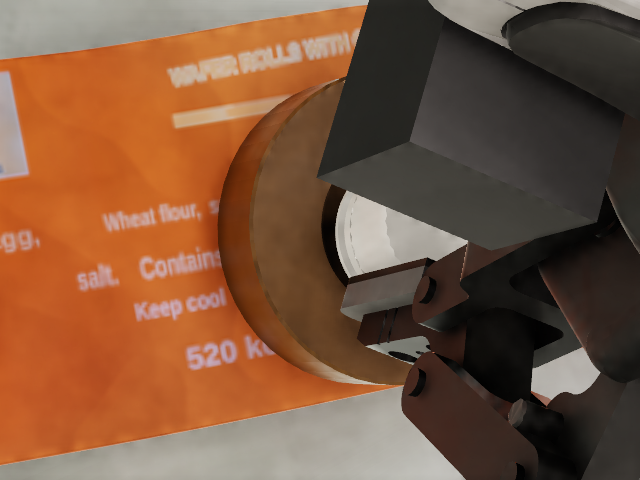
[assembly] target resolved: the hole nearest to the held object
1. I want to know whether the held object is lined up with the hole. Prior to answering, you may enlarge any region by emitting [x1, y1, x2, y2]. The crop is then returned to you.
[220, 80, 570, 430]
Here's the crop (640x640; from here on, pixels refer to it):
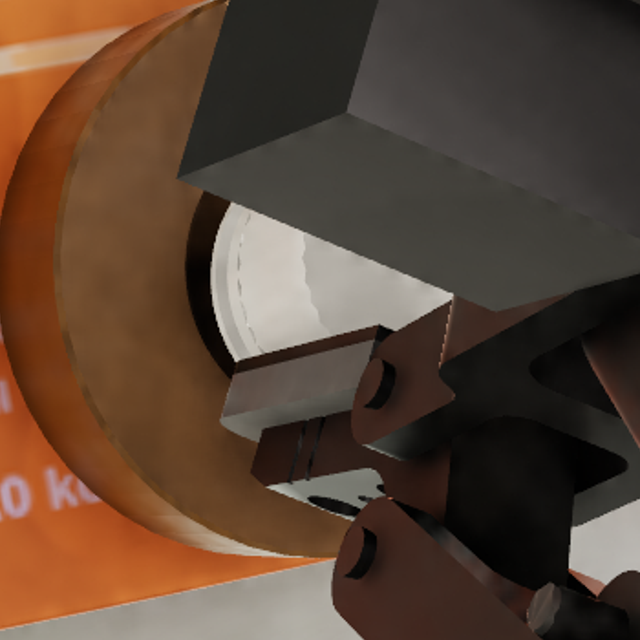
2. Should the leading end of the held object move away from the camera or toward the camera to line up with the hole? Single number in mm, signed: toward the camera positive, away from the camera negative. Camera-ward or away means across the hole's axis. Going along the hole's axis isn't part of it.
0
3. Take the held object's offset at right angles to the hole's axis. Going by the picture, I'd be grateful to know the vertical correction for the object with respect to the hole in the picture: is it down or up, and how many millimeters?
Up, 2 mm
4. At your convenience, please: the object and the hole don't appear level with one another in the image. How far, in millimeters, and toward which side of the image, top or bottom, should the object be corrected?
Toward the top, 2 mm
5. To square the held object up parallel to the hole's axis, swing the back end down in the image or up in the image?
down
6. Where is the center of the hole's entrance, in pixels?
(327, 267)
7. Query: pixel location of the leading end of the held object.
(340, 283)
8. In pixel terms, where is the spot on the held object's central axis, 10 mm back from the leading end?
(380, 270)
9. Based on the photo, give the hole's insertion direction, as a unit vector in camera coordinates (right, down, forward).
[-0.37, 0.05, 0.93]
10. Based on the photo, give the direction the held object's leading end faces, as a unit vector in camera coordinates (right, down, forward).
[-0.40, 0.14, 0.91]
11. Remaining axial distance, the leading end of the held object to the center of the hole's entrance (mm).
2 mm
